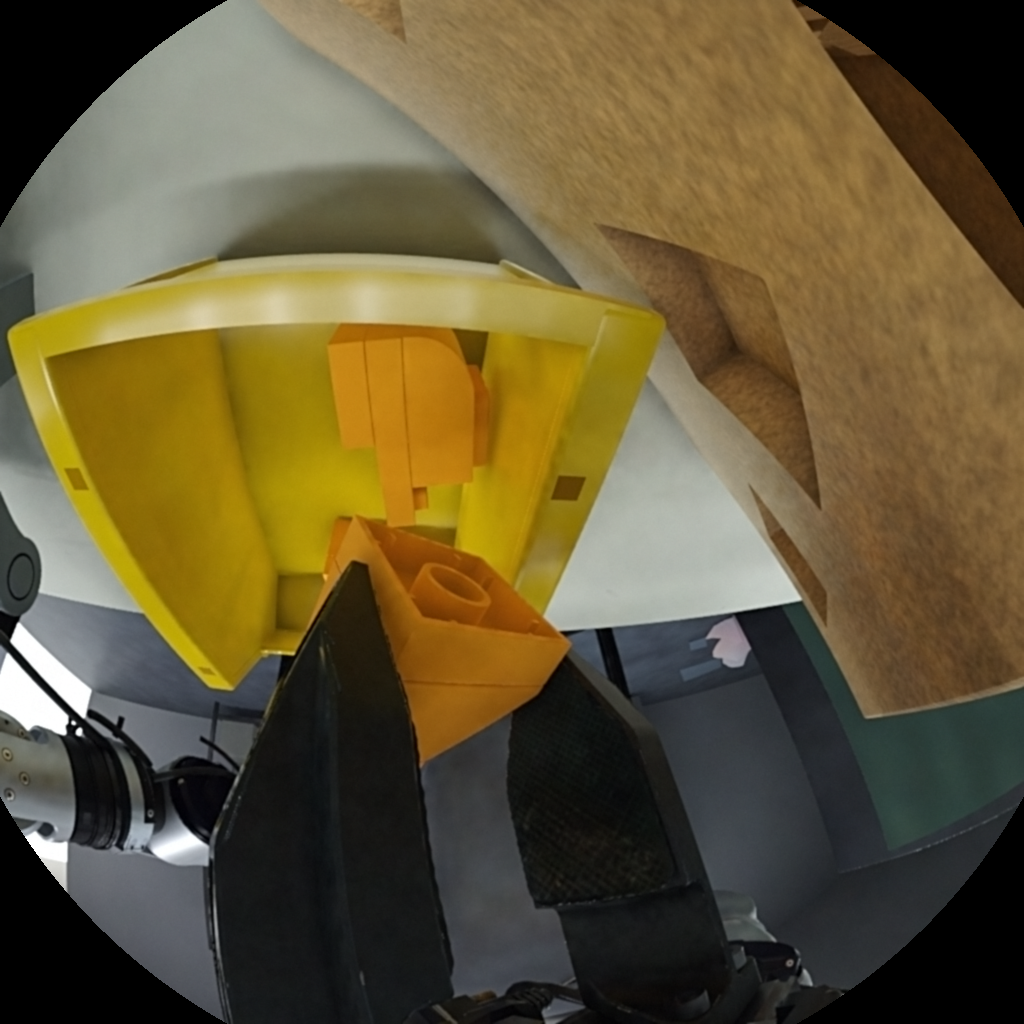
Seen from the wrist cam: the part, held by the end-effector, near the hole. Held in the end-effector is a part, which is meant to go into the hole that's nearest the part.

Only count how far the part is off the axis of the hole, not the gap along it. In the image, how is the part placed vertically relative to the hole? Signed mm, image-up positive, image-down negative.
-3.7 mm

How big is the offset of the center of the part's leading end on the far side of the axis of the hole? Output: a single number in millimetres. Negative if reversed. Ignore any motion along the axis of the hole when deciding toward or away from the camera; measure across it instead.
0.8

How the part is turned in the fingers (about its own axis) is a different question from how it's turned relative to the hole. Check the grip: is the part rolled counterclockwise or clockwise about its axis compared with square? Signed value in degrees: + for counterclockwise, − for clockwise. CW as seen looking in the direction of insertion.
-9

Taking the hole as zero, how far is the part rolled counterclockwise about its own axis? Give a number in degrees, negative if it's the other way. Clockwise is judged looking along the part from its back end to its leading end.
-7

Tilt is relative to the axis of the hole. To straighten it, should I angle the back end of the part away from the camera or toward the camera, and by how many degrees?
Away from the camera, 15 degrees

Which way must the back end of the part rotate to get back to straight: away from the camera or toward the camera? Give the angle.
Away from the camera, 15°

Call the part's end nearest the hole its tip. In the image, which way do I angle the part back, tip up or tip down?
Tip down

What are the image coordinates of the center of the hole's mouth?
[716, 352]

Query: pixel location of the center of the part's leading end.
[459, 579]

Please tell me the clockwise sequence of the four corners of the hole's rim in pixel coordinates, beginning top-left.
[591, 221], [763, 277], [821, 512], [697, 381]

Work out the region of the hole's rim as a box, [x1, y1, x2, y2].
[591, 221, 821, 512]

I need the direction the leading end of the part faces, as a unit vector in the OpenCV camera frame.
[0.50, -0.86, -0.10]

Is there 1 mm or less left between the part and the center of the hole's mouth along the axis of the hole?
No

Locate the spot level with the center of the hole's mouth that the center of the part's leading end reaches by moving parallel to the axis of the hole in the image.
[732, 375]

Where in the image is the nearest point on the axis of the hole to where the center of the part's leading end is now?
[444, 562]
